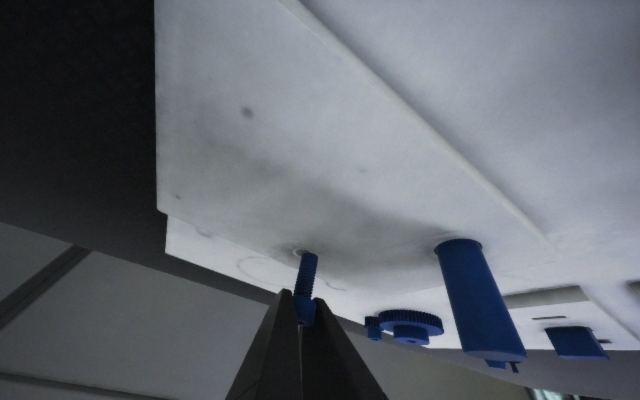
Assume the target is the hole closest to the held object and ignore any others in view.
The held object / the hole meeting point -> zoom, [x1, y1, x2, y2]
[260, 200, 390, 330]
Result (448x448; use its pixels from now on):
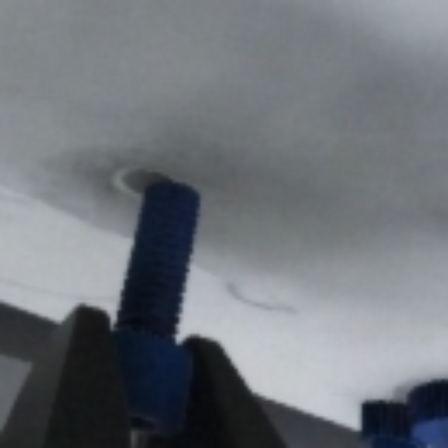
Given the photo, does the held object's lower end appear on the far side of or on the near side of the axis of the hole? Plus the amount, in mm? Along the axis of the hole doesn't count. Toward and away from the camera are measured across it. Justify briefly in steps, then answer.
Leading end at [173, 194], hole at [149, 184]
Gap along the axis ≈ 7.1 mm
Pushed straight in, it lands at [182, 151]
Its miss has a component of 40.1 px to the near side
Scale that way ≈ 3.08 px/mm
Offset = 40.1 / 3.08 = 13.0 mm
Answer: 13.0 mm to the near side
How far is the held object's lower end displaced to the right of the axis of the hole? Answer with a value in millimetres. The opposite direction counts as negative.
3.9
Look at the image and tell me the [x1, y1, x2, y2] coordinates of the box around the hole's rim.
[122, 170, 176, 198]
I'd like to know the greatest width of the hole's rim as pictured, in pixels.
55
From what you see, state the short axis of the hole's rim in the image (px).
25
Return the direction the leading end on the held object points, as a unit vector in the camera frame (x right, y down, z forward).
[0.15, -0.73, 0.67]
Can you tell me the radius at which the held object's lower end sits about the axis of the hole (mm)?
13.6
